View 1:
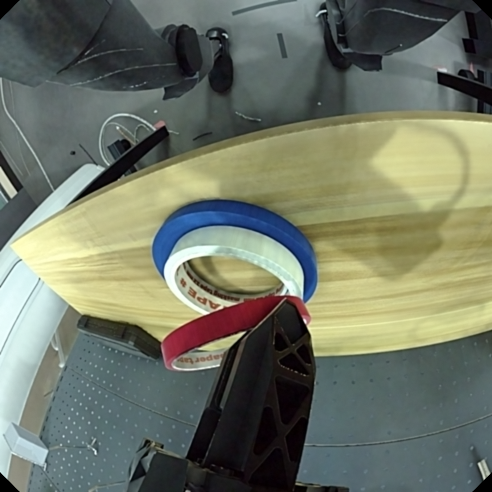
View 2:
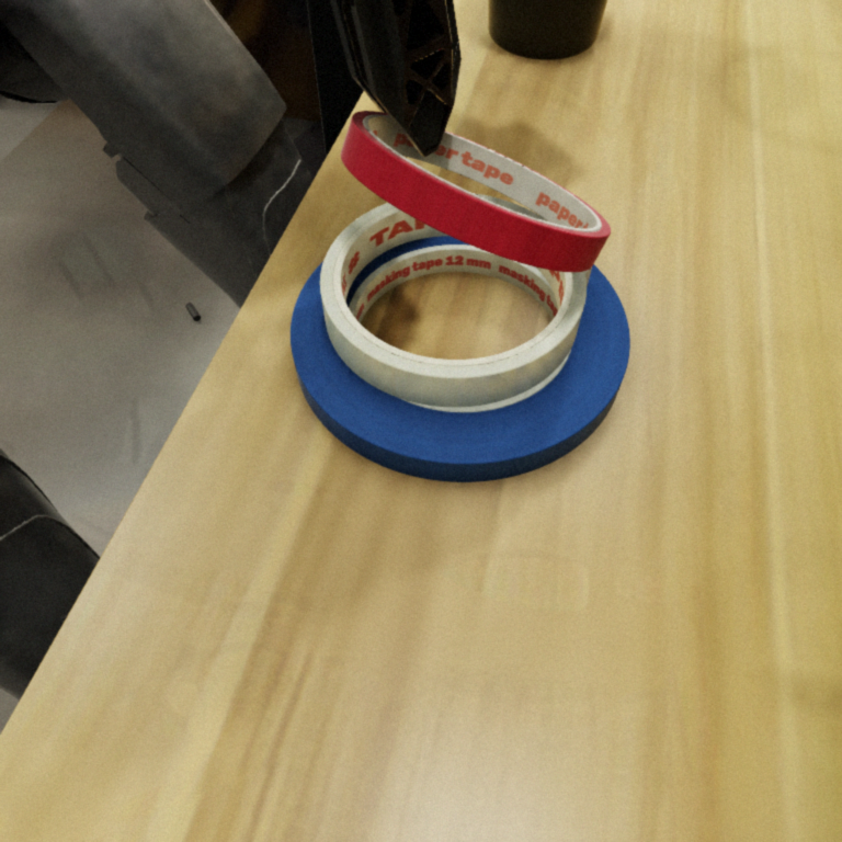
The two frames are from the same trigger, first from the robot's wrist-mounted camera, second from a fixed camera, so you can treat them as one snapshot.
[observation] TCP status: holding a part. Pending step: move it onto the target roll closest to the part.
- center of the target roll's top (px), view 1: (232, 296)
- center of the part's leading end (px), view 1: (234, 331)
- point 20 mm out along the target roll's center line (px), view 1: (224, 324)
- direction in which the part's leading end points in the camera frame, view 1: [-0.33, -0.76, 0.56]
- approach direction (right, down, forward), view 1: [0.18, -0.72, 0.67]
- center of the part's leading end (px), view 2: (470, 205)
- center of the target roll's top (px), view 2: (456, 273)
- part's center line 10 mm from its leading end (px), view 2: (483, 174)
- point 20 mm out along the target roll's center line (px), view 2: (459, 225)
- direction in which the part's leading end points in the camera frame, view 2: [-0.37, 0.78, 0.50]
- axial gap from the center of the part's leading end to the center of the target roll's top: 23.2 mm
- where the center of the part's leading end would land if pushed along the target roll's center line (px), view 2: (466, 261)
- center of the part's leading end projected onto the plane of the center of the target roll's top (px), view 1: (242, 298)

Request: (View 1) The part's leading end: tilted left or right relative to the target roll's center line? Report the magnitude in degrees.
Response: left, 30°

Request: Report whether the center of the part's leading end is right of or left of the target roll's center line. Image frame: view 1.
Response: right

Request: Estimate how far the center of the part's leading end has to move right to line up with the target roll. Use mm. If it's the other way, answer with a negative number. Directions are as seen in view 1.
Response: -6.5

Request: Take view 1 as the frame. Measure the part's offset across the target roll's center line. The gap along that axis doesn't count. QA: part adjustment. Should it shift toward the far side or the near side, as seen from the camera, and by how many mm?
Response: Far side, 1.1 mm

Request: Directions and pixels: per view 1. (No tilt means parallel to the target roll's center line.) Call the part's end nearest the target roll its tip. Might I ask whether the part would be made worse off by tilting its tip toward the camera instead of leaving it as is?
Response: Yes

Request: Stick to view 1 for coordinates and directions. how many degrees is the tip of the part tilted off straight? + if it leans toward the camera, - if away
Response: +3°
